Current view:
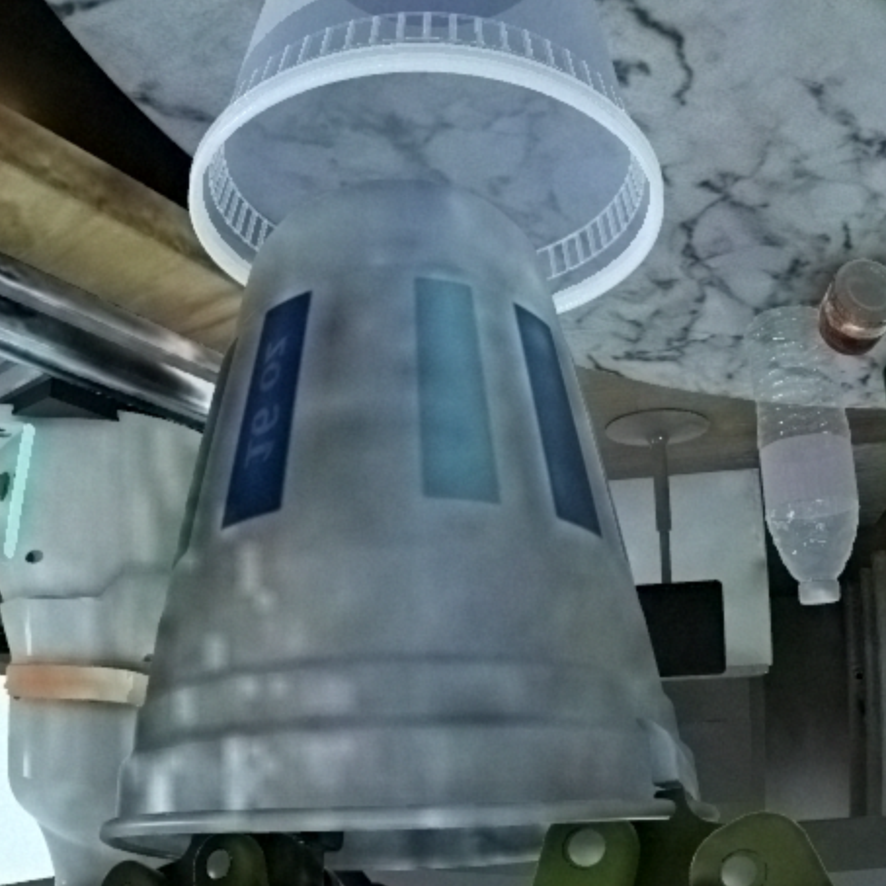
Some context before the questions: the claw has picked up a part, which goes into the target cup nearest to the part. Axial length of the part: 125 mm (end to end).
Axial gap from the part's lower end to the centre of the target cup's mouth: 1.61 cm
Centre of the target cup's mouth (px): (425, 230)

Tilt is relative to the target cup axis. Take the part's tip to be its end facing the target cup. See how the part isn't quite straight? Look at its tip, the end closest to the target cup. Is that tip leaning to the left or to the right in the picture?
Left

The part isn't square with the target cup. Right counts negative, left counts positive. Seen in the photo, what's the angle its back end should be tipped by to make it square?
2°
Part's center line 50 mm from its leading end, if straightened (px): (391, 491)
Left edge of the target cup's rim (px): (201, 231)
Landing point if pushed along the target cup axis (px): (400, 229)
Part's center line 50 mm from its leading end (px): (400, 463)
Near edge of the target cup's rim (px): (435, 69)
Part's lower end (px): (398, 285)

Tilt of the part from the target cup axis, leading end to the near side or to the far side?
Far side

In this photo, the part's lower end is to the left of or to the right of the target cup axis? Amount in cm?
Left, 0.60 cm

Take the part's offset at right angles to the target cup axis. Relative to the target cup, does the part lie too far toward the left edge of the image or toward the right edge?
It lies too far toward the left edge.
